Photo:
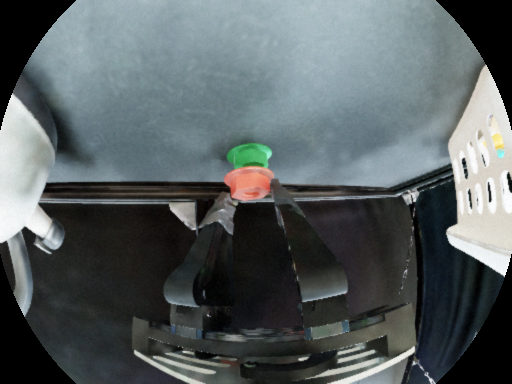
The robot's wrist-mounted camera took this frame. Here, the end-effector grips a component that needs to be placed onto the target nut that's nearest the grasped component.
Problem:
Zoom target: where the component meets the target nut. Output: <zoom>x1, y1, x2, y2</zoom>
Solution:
<zoom>210, 120, 310, 220</zoom>
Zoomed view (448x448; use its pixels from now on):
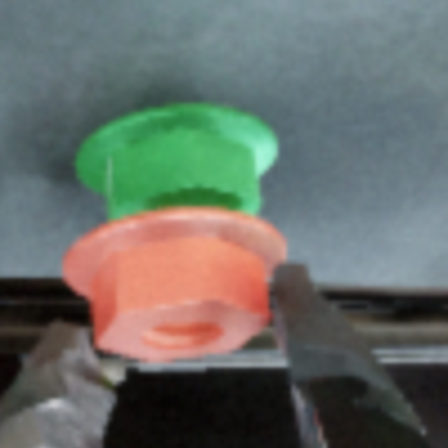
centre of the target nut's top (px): [183, 222]
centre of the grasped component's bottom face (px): [174, 257]
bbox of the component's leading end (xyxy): [62, 204, 284, 299]
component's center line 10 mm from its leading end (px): [180, 318]
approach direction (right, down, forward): [-0.11, -0.96, 0.26]
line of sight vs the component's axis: 66°
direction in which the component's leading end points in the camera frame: [-0.11, -0.94, 0.33]
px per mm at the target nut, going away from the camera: 2.3
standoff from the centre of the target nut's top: 8.3 mm
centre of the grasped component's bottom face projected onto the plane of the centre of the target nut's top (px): [169, 208]

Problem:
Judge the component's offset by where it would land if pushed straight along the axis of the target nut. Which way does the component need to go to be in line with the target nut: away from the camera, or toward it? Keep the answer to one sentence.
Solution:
It needs to go away from the camera.

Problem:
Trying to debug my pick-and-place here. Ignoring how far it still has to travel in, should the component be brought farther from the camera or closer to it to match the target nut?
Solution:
Farther

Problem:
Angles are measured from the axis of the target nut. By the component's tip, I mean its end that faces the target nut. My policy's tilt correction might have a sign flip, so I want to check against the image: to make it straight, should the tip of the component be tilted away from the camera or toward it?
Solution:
The tip should be tilted toward the camera.
